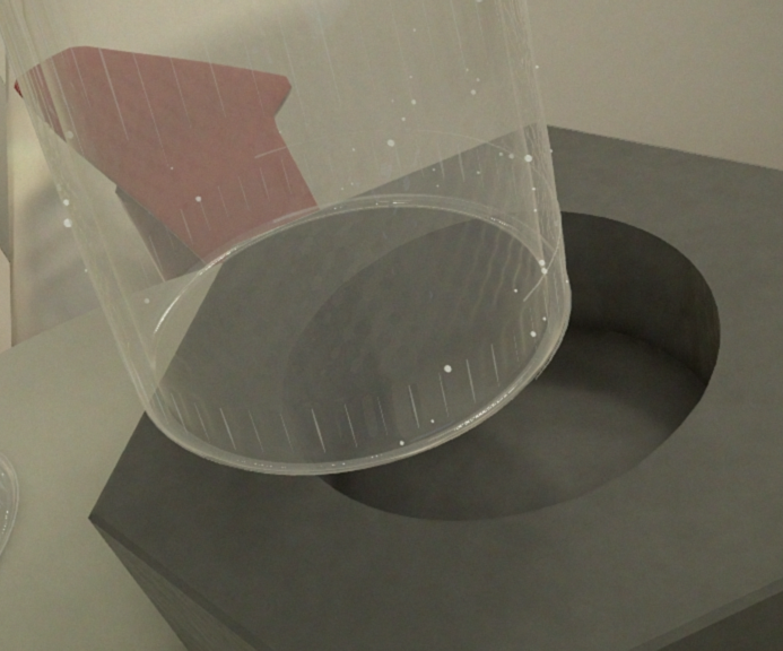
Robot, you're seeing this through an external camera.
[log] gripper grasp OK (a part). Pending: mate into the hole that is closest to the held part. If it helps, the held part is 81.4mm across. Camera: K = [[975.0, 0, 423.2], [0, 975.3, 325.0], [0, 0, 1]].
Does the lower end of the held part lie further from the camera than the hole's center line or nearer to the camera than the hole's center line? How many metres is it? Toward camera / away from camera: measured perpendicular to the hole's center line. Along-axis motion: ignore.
further, 0.0075 m
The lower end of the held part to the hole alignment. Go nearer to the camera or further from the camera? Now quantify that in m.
nearer, 0.0075 m
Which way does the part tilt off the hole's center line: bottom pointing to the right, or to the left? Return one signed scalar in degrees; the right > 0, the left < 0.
-5.6
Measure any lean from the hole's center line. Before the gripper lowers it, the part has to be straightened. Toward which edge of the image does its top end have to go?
Left
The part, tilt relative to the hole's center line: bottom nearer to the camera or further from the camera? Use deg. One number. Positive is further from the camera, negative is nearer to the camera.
-0.8
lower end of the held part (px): [351, 315]
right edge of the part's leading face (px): [560, 262]
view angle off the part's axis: 53.7 degrees
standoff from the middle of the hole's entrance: 0.0106 m
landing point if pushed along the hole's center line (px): [367, 356]
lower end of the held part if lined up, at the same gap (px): [478, 299]
